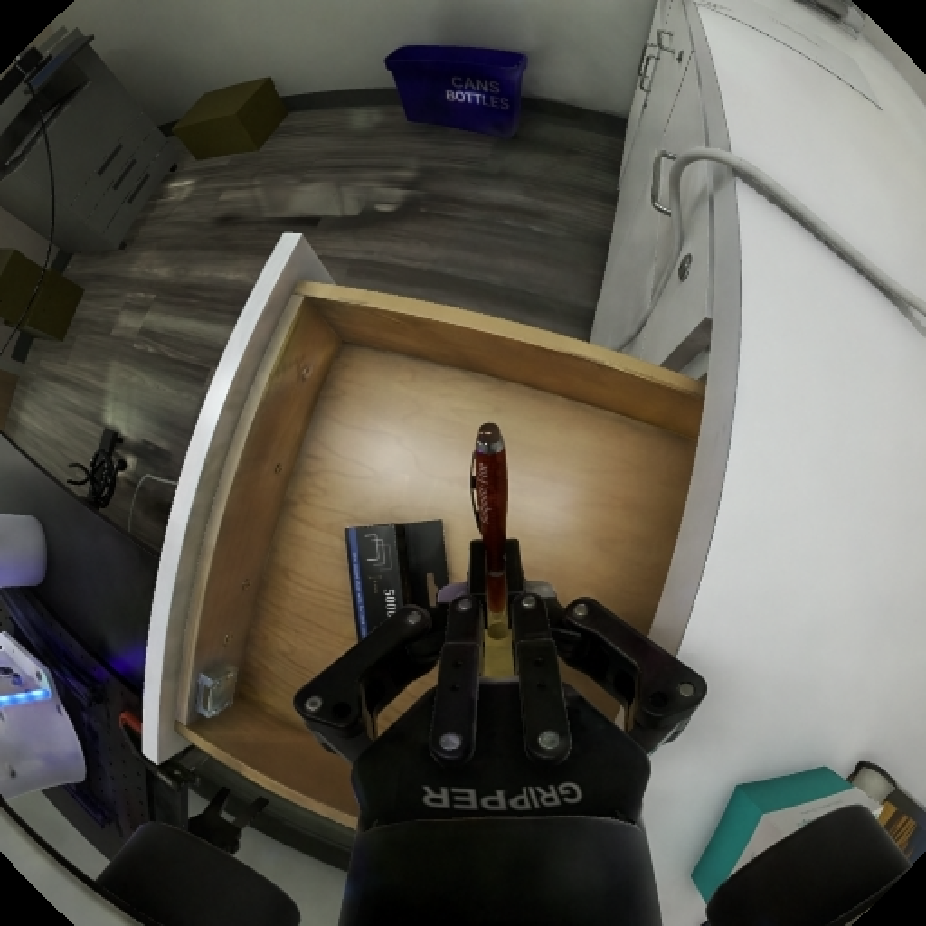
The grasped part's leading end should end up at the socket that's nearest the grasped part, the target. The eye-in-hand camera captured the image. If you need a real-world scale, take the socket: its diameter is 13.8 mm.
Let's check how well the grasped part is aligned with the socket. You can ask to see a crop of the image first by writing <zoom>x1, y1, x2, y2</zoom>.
<zoom>420, 490, 610, 680</zoom>
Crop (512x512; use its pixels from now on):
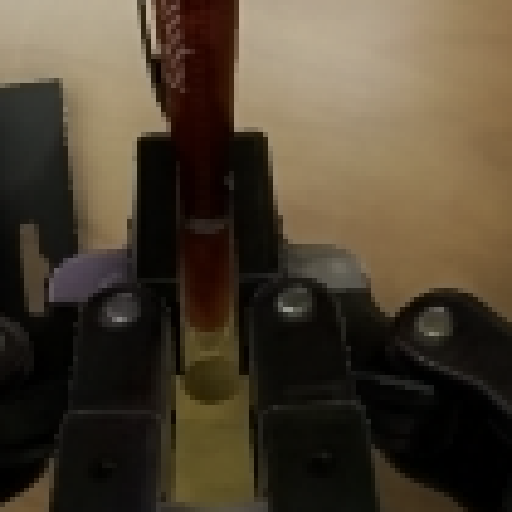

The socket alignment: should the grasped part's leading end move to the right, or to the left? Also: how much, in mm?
0 mm

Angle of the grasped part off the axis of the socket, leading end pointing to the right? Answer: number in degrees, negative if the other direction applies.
-1

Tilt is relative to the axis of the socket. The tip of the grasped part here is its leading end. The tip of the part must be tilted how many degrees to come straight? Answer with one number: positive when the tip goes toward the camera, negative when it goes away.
+14°

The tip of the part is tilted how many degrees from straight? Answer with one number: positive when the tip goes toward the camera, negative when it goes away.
-14°
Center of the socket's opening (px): (212, 379)
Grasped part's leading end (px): (209, 346)
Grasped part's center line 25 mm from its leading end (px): (207, 287)
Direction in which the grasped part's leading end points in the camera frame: [0.08, 0.77, 0.64]
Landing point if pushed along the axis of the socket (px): (211, 373)
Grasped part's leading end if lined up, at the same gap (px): (211, 353)
